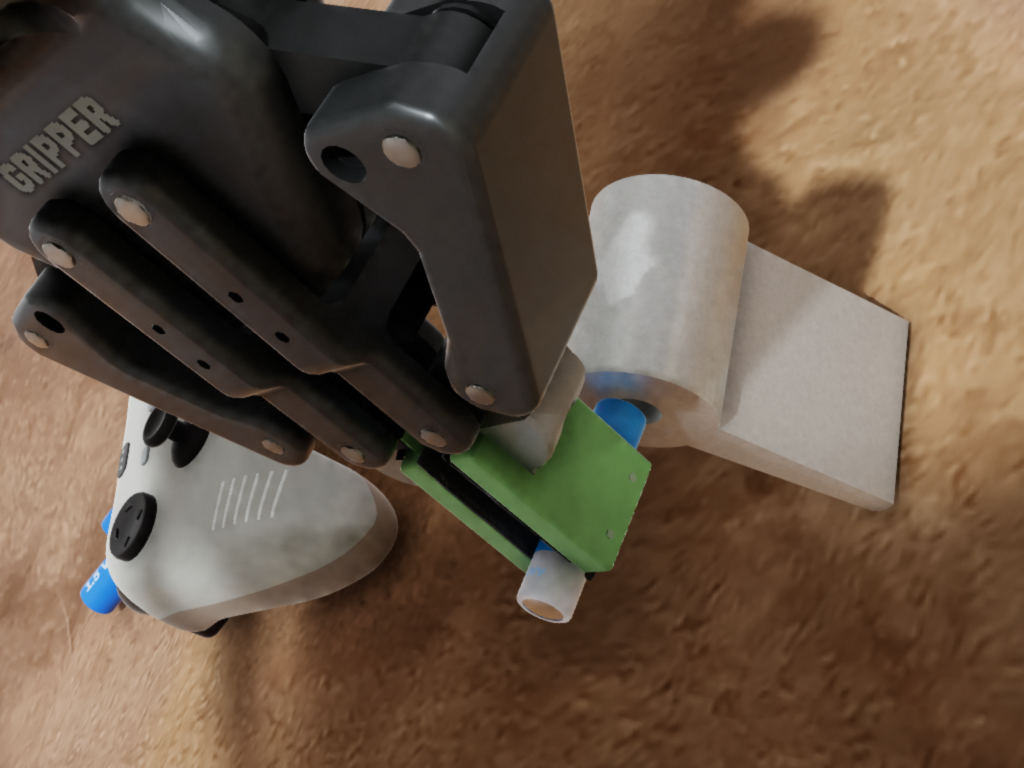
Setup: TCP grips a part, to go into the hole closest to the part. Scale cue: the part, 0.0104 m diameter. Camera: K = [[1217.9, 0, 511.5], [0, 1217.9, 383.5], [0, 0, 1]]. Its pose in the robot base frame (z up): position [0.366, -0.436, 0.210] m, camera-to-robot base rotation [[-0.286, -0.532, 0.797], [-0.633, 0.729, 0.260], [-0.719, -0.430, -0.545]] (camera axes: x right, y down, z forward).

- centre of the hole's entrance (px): [633, 411]
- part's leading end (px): [623, 408]
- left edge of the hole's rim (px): [606, 406]
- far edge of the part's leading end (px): [620, 420]
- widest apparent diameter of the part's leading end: 52 px
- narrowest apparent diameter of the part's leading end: 26 px
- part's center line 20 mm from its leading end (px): [588, 494]
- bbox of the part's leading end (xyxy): [598, 392, 648, 423]
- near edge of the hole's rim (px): [636, 399]
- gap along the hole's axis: 1.5 mm
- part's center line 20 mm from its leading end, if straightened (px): [605, 503]

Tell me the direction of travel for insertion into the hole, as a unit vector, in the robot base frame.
[0.75, -0.67, 0.00]

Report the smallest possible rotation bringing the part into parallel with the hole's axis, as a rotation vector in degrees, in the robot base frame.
[-7, -8, 3]

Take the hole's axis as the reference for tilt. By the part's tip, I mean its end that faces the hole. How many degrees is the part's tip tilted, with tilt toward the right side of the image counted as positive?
9°

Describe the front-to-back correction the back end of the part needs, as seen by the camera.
Leaning away from the camera

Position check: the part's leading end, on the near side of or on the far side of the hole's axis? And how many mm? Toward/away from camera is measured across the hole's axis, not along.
3.9 mm to the near side

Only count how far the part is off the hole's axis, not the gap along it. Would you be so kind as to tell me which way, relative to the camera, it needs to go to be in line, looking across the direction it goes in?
Away from the camera

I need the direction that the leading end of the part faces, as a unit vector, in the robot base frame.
[0.70, -0.69, -0.18]

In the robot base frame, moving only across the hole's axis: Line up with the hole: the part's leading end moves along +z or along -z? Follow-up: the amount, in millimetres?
4.2 mm -z
